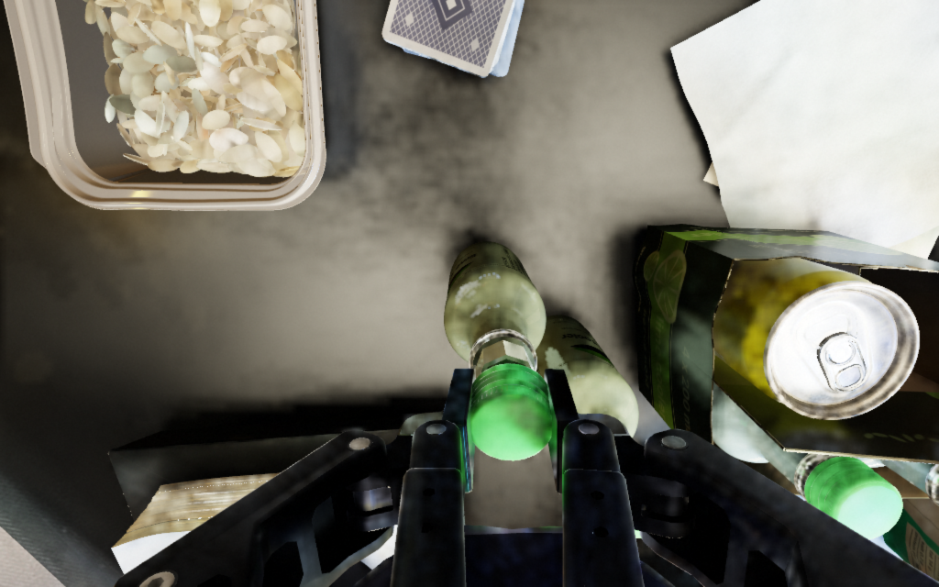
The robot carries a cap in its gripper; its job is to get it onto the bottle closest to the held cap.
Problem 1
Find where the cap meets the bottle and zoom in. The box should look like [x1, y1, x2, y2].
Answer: [440, 340, 570, 470]
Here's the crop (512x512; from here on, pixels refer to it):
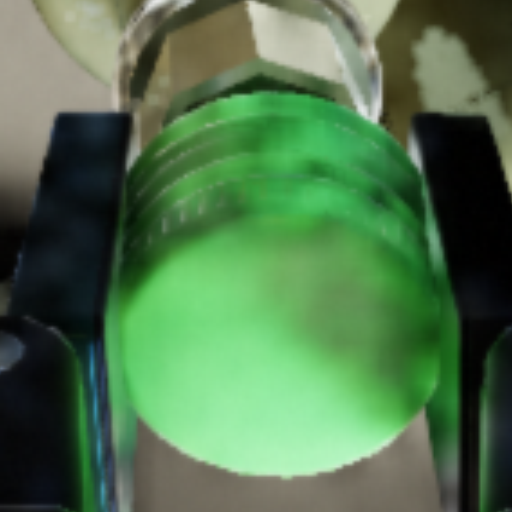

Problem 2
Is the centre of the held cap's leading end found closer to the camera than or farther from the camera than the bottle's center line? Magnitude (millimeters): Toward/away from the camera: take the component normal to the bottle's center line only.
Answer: 0.6 mm farther

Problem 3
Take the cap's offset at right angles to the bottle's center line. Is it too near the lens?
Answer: No

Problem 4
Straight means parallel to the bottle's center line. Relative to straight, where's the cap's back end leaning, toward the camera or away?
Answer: It's leaning away from the camera.

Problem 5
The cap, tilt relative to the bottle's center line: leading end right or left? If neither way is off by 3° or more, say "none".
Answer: Right

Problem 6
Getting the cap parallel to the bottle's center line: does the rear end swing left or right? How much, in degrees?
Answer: 6° right
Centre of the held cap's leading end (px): [273, 214]
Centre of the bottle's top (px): [263, 170]
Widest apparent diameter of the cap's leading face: 311 px
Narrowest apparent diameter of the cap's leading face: 255 px
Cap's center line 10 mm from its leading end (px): [274, 293]
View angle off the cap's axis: 36°
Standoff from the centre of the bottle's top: 7.1 mm
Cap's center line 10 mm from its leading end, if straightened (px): [284, 274]
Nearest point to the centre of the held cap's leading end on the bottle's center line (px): [270, 208]
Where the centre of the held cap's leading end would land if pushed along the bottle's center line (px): [266, 176]
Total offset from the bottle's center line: 0.6 mm
